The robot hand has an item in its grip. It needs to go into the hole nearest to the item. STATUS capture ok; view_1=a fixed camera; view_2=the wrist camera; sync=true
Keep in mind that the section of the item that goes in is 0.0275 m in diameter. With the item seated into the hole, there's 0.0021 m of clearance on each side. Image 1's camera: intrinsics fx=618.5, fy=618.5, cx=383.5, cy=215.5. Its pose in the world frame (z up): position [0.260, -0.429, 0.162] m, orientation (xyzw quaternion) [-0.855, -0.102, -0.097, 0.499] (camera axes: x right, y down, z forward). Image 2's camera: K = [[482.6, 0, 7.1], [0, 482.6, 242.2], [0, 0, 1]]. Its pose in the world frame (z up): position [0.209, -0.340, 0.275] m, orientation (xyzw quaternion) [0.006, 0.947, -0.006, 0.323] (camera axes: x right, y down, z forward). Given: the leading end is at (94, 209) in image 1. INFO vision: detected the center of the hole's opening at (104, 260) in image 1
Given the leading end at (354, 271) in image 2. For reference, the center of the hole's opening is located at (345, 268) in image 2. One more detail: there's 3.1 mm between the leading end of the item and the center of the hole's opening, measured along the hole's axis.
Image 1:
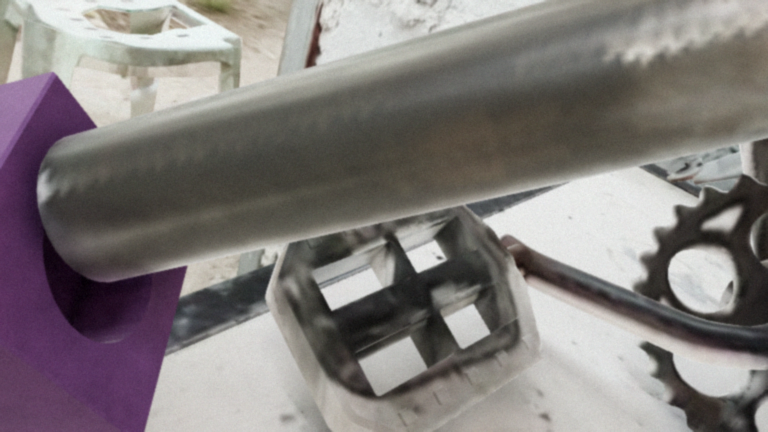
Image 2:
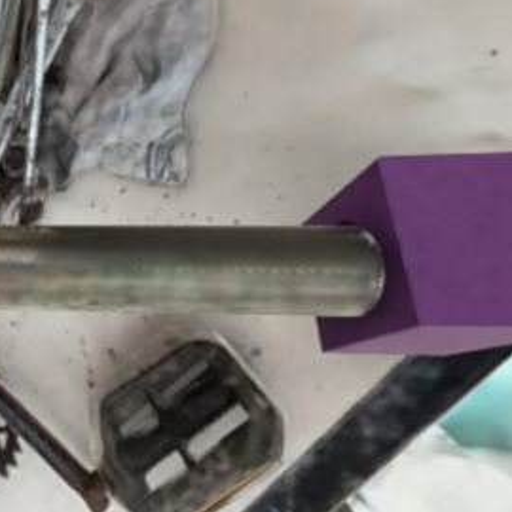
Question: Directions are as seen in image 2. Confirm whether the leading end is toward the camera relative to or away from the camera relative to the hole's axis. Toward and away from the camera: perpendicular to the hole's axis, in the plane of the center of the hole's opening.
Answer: Toward
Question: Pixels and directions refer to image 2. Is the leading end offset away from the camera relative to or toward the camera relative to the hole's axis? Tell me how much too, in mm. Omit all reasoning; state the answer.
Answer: Toward, 10.6 mm
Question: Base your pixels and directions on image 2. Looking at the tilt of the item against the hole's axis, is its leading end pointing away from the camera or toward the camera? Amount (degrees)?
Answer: Away, 2.7 deg
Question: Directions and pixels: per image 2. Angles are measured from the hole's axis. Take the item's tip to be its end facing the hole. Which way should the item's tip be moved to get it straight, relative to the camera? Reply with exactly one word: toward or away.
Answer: toward
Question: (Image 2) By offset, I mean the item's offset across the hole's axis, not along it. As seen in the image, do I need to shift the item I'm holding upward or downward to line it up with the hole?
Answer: upward
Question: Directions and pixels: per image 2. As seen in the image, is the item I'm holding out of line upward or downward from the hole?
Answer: downward
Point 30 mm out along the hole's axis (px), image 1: (248, 233)
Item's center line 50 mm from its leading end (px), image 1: (348, 145)
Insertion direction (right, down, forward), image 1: [-0.97, 0.18, 0.18]
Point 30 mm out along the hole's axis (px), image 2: (248, 269)
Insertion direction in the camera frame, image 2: [0.99, -0.01, -0.14]
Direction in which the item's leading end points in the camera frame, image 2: [1.00, 0.01, -0.09]
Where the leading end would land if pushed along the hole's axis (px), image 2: (365, 271)
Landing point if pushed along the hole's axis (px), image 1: (79, 212)
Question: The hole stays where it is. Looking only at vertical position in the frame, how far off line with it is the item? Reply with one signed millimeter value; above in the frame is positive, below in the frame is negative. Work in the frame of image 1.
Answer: +9.8 mm
